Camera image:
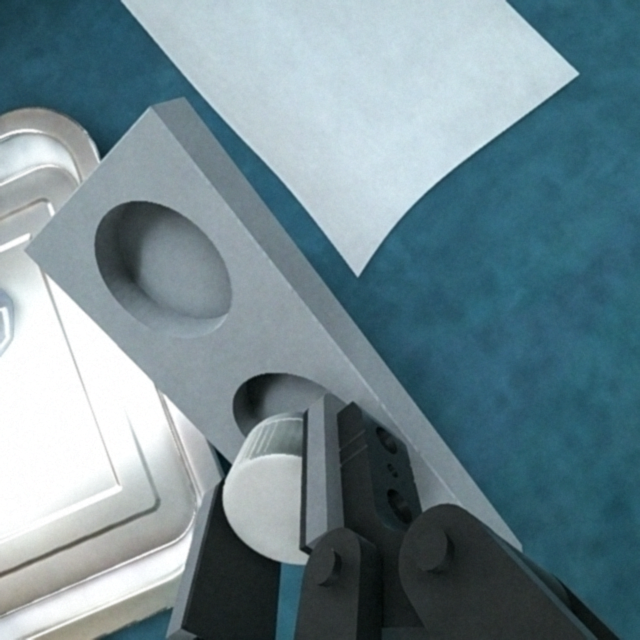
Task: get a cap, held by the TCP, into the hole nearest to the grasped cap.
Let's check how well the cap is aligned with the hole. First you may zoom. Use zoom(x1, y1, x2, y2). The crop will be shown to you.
zoom(180, 290, 470, 580)
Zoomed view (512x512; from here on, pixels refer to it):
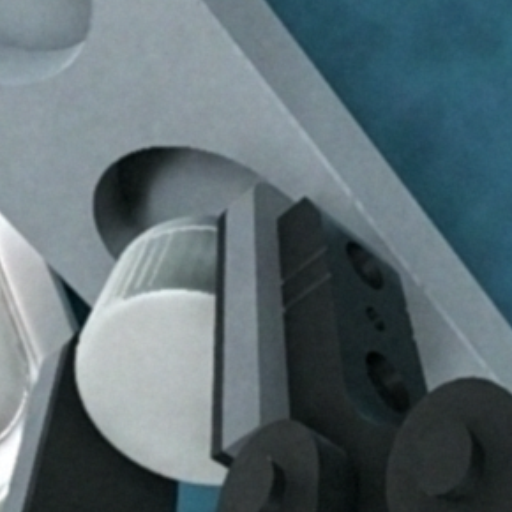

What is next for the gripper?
Tilt the cap's rear end 2° left and 15° to the far side, pivoting on its leading end. Shift the cap 7 mm left and 4 mm to the far side. Then guide it straight in.

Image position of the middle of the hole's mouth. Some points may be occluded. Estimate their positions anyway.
x=201, y=238

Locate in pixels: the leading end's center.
x=217, y=312

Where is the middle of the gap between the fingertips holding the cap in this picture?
x=198, y=338

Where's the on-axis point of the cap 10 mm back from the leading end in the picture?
x=202, y=359

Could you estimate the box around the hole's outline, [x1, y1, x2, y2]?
[92, 145, 316, 319]

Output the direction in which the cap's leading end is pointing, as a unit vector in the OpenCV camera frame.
[0.17, -0.34, 0.93]

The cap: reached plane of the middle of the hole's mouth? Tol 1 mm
no

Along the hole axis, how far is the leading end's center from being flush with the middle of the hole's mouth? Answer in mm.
15 mm

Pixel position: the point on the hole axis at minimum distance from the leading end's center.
x=168, y=308

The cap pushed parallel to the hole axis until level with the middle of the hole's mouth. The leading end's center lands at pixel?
x=246, y=240

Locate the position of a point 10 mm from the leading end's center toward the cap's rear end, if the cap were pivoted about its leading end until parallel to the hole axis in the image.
x=194, y=370
